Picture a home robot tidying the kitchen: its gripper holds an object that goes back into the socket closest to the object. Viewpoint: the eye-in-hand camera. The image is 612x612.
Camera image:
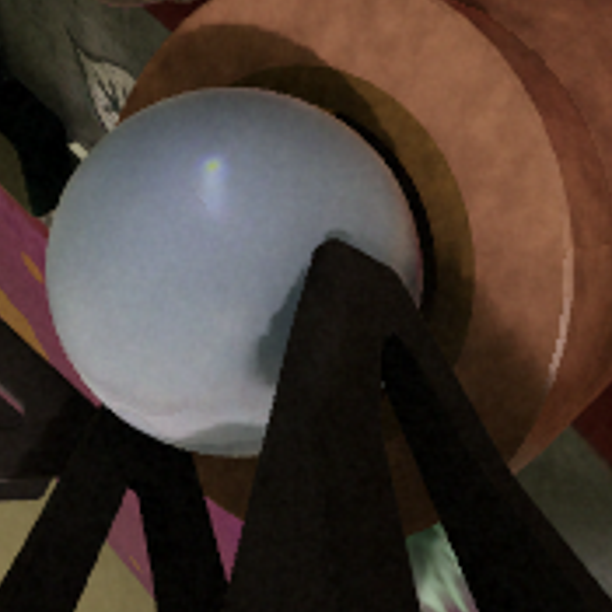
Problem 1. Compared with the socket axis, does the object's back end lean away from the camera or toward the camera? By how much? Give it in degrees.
0.3 degrees away
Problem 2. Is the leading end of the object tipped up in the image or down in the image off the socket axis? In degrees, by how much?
1.4 degrees up
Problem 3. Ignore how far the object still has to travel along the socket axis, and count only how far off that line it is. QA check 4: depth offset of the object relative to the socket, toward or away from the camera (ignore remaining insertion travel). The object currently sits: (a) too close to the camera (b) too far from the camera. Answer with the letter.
a
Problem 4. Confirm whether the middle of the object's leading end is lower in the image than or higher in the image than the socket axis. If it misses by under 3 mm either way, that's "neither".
neither
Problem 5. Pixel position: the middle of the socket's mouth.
(288, 268)
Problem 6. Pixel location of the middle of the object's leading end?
(280, 267)
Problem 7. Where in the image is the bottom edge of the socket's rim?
(305, 430)
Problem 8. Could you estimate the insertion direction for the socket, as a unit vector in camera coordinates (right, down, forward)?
[0.58, -0.13, 0.81]
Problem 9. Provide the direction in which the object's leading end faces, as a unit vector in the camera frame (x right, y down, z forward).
[0.58, -0.16, 0.80]
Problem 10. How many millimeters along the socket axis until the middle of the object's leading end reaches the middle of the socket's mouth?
10 mm
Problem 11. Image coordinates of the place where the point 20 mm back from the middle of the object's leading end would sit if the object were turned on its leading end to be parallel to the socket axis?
(204, 275)
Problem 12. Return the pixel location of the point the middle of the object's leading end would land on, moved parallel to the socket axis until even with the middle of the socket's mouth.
(312, 264)
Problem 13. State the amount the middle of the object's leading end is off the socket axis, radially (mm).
6
